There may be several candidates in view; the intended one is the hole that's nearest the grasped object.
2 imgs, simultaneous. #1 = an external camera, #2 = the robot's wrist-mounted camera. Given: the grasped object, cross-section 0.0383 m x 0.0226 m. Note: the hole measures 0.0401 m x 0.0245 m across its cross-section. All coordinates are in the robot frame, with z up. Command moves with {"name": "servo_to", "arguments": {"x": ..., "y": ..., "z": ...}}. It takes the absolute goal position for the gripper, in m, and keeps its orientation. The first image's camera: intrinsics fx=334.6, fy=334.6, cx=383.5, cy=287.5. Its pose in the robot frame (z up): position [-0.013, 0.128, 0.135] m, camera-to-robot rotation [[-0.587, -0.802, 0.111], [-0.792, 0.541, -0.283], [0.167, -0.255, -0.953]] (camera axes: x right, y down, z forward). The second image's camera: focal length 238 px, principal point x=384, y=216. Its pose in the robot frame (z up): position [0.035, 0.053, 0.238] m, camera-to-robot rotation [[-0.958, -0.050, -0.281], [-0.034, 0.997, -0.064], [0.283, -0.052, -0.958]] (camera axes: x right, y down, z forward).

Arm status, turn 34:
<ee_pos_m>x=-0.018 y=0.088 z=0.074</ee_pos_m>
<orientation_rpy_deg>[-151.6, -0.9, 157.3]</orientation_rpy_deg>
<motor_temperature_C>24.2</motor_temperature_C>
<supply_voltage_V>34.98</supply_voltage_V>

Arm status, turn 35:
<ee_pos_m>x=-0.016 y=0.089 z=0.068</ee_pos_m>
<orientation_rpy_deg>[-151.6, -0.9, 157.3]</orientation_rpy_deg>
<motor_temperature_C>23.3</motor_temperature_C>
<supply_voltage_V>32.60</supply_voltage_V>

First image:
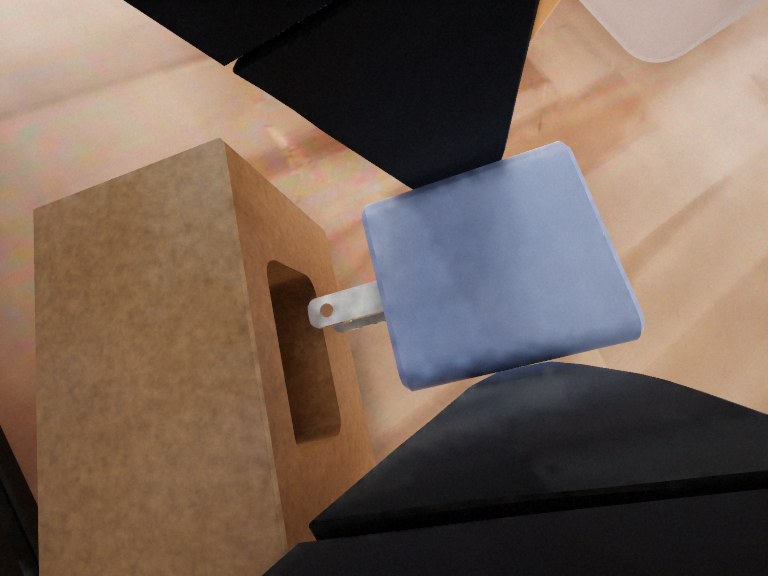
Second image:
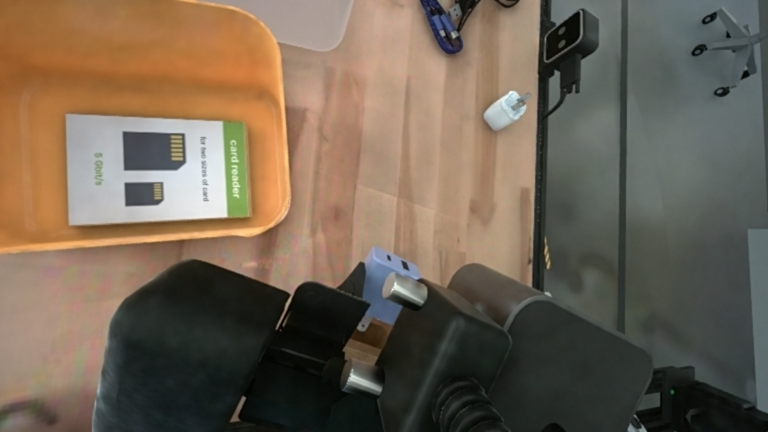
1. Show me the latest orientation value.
[-151.6, -0.9, 157.3]

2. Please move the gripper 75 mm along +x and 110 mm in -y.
{"name": "servo_to", "arguments": {"x": 0.059, "y": -0.021, "z": 0.068}}

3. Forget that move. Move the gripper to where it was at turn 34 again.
{"name": "servo_to", "arguments": {"x": -0.018, "y": 0.088, "z": 0.074}}

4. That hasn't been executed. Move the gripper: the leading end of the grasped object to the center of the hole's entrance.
{"name": "servo_to", "arguments": {"x": -0.020, "y": 0.096, "z": 0.066}}
